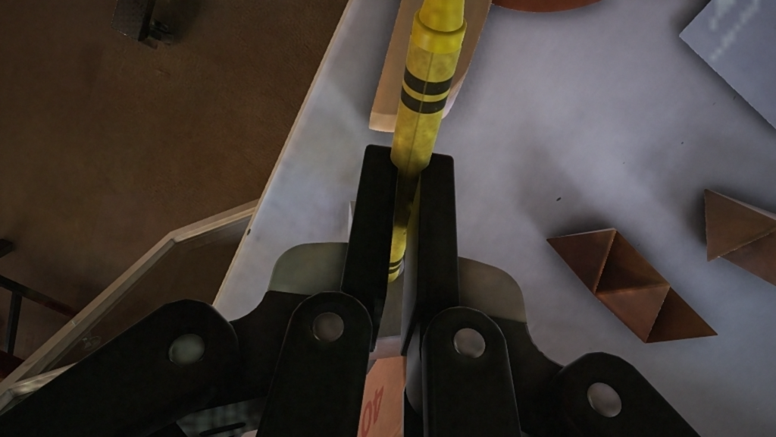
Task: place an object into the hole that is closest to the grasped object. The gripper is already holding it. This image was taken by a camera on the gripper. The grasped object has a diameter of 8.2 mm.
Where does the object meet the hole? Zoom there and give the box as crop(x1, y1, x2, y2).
crop(340, 210, 450, 320)
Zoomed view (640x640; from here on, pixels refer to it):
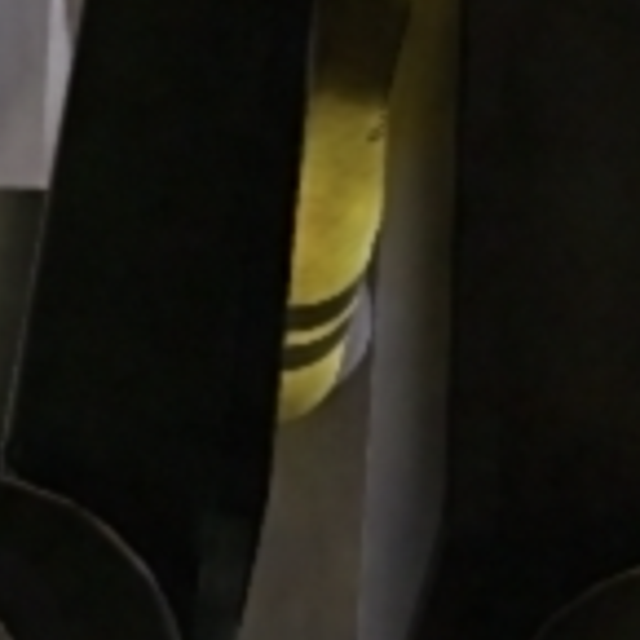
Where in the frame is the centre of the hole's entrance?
[273, 310]
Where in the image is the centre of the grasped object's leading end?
[259, 354]
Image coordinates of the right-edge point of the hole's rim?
[370, 334]
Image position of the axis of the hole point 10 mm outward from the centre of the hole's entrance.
[294, 226]
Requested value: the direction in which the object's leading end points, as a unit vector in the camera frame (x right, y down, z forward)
[-0.11, 0.56, 0.82]
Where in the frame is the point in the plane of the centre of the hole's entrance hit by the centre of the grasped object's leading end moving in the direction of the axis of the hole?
[257, 363]
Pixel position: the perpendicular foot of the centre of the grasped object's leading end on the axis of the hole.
[275, 301]
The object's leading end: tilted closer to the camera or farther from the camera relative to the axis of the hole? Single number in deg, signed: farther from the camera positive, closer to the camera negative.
-4
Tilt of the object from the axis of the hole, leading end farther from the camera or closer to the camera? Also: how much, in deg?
4° closer
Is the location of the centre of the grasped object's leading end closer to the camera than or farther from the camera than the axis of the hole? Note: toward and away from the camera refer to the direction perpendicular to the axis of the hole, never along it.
closer
